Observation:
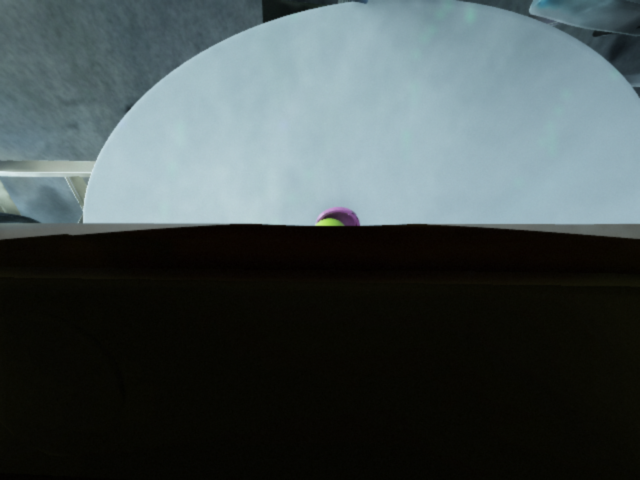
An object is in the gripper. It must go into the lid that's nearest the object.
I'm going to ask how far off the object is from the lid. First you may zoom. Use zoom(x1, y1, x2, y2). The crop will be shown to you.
zoom(270, 180, 370, 280)
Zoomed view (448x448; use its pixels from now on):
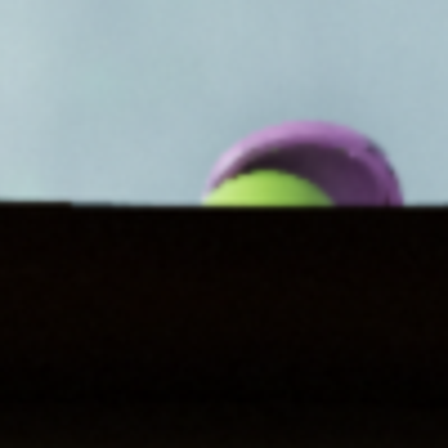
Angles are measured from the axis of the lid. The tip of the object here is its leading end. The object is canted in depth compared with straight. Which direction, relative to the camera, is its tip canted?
Away from the camera
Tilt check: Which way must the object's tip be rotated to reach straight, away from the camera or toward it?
The tip must be rotated 9° toward the camera.
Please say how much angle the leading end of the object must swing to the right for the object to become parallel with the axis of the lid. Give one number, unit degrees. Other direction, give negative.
-1
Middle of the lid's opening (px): (302,215)
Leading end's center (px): (266,234)
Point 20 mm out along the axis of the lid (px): (309,262)
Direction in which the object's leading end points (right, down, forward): [0.04, -0.48, 0.88]
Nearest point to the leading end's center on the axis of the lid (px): (303,222)
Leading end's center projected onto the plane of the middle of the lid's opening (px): (266,227)
